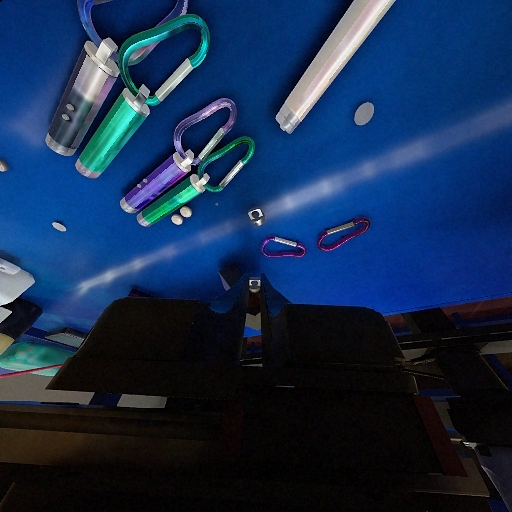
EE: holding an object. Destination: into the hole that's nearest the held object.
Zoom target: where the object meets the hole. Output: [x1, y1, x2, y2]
[190, 250, 290, 350]
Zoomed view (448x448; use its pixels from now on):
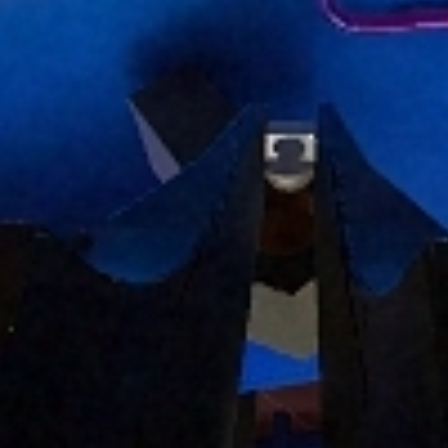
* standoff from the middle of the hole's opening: 5.2 mm
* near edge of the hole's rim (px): (287, 250)
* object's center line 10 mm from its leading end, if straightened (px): (285, 143)
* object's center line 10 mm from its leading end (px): (289, 139)
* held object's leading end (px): (289, 172)
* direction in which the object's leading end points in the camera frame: [-0.01, 0.78, 0.63]
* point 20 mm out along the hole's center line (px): (272, 159)
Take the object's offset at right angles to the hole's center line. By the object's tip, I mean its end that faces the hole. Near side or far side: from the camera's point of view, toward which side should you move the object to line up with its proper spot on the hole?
Near side
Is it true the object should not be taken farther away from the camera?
Yes
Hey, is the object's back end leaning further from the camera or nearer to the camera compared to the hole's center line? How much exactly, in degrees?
further, 5°
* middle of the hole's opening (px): (282, 217)
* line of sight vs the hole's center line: 32°
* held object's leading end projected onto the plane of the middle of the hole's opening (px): (291, 186)
